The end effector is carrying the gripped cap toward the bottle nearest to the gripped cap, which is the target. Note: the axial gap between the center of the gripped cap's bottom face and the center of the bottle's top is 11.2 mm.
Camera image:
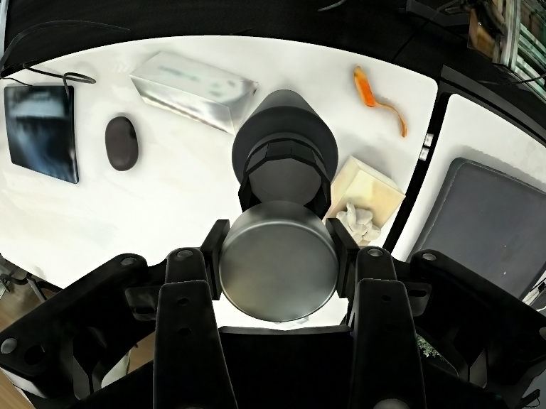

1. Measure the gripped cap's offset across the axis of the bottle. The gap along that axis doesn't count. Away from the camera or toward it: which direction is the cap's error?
Away from the camera.

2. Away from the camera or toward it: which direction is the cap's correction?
Toward the camera.

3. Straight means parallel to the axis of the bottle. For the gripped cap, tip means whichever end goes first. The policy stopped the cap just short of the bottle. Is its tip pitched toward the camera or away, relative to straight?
Its tip is pitched away from the camera.

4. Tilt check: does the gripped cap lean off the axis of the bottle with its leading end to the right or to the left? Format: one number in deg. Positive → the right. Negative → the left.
-1

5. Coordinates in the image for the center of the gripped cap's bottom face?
x=278, y=251

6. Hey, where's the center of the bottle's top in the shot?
x=285, y=199

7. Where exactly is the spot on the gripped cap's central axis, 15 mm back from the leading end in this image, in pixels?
x=278, y=267

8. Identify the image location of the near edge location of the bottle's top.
x=285, y=153

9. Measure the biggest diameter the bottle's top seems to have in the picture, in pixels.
93

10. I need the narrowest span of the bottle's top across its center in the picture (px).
81

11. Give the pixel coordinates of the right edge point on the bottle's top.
x=332, y=199

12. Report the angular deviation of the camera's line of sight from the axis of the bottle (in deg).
29

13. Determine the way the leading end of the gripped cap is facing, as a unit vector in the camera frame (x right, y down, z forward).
[0.03, -0.27, 0.96]

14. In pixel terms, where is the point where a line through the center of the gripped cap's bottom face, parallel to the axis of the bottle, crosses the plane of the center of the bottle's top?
x=278, y=236

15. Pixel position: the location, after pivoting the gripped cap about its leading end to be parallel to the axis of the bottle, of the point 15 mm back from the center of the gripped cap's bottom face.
x=277, y=274
